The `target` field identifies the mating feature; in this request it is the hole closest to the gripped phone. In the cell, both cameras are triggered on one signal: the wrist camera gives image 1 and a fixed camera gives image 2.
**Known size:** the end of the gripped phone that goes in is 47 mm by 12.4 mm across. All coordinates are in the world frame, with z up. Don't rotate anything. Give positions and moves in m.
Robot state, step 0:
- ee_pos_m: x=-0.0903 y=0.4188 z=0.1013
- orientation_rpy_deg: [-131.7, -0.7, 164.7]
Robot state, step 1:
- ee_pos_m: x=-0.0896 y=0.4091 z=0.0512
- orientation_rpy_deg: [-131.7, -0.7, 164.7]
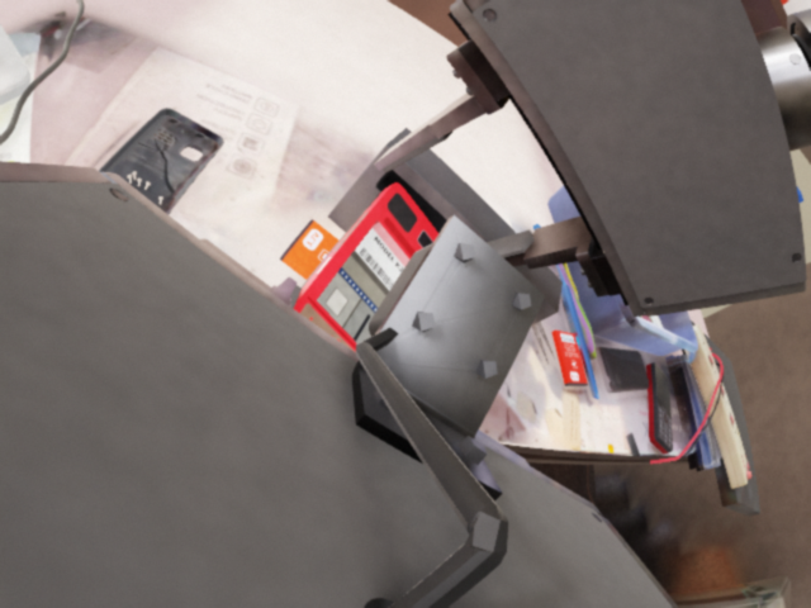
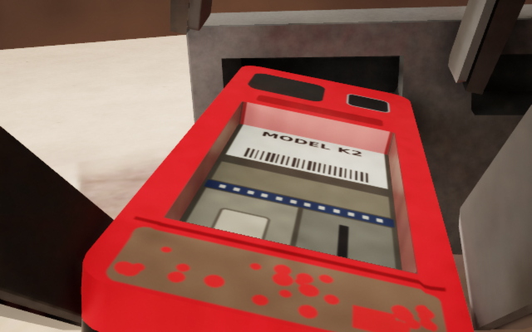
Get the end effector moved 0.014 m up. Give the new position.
x=-0.0896 y=0.4091 z=0.0652
